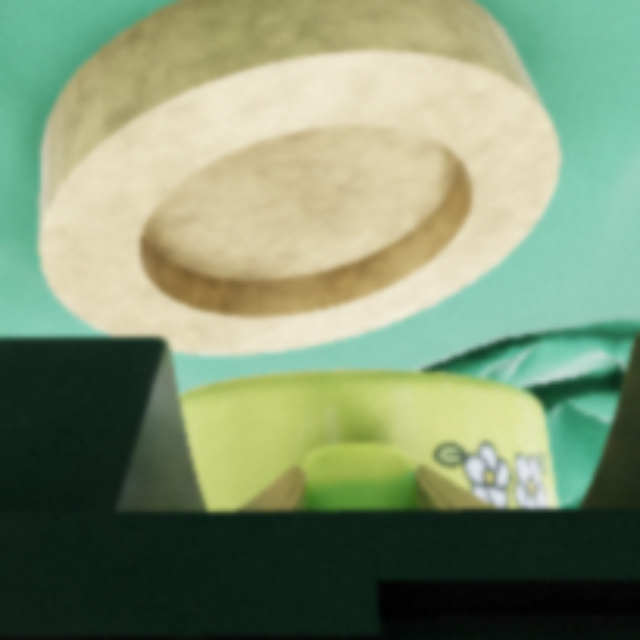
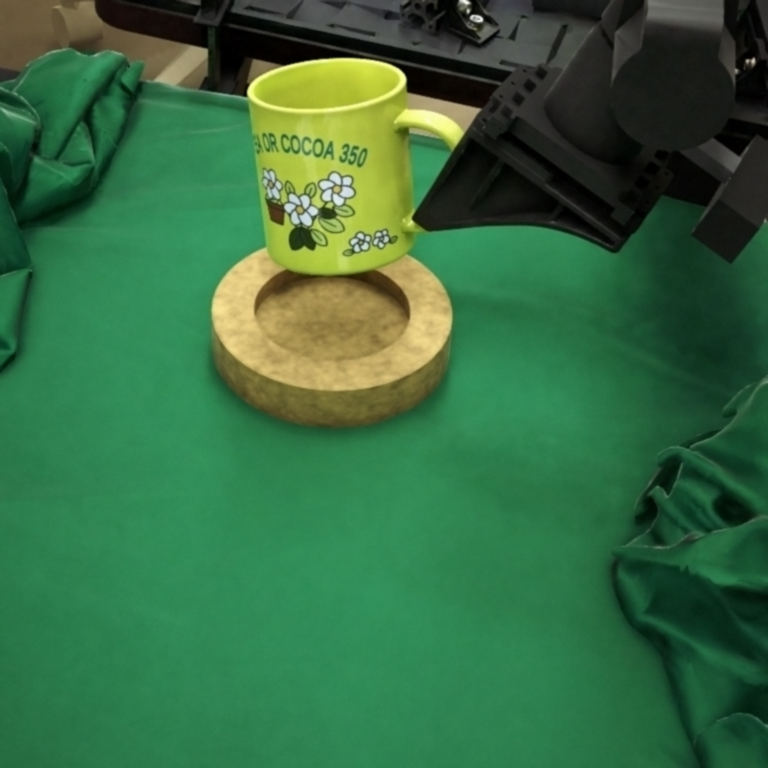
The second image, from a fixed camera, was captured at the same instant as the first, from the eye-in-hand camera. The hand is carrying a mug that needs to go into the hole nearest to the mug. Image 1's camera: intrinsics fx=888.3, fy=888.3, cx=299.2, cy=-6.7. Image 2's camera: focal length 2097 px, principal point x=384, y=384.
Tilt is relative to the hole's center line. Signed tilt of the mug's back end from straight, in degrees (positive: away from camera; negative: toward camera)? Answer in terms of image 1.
+11°
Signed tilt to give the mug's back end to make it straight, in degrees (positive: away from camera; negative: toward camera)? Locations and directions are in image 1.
-11°
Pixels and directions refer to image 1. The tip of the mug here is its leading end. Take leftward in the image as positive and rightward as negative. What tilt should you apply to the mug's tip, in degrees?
12°
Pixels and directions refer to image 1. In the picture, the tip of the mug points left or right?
right
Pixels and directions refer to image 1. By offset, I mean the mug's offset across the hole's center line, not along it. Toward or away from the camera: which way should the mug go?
Away from the camera
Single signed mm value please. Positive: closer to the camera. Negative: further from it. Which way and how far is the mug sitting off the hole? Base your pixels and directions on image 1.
4
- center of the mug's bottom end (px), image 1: x=351, y=405
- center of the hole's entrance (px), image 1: x=310, y=232
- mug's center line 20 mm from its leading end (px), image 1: x=354, y=508
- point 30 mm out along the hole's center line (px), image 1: x=335, y=340
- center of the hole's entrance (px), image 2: x=332, y=309
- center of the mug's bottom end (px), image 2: x=342, y=246
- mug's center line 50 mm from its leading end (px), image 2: x=334, y=162
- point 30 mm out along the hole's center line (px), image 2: x=333, y=268
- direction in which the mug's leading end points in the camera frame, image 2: [0.08, 0.89, 0.46]
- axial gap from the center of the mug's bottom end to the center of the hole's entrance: 47 mm
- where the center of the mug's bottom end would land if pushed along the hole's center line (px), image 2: x=339, y=311
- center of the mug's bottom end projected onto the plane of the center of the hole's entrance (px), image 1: x=309, y=223
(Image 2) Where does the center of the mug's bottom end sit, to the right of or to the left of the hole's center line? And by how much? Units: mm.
right, 4 mm
